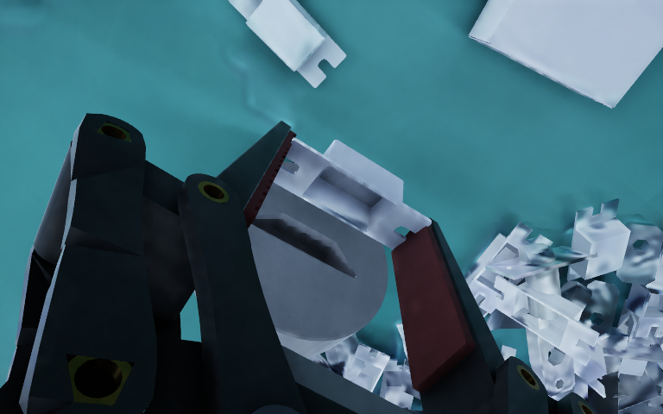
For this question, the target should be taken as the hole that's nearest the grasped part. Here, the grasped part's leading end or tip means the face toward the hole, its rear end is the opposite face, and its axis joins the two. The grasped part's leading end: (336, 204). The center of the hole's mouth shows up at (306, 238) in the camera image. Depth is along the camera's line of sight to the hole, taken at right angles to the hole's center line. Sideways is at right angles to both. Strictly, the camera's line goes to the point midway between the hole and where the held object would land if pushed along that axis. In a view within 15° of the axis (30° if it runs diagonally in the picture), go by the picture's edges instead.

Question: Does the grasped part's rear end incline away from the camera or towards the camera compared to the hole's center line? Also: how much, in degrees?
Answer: Towards, 1 degree

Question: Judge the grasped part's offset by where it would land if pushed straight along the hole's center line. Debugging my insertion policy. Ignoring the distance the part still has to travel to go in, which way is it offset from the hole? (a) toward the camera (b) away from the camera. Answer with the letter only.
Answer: a

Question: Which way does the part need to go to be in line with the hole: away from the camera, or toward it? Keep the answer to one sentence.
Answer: It needs to go away from the camera.
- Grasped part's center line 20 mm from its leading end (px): (362, 176)
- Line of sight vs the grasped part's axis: 48 degrees
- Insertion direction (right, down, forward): [-0.50, 0.55, 0.67]
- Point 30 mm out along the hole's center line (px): (336, 205)
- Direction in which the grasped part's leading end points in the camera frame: [-0.49, 0.54, 0.68]
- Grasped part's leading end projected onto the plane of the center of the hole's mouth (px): (298, 246)
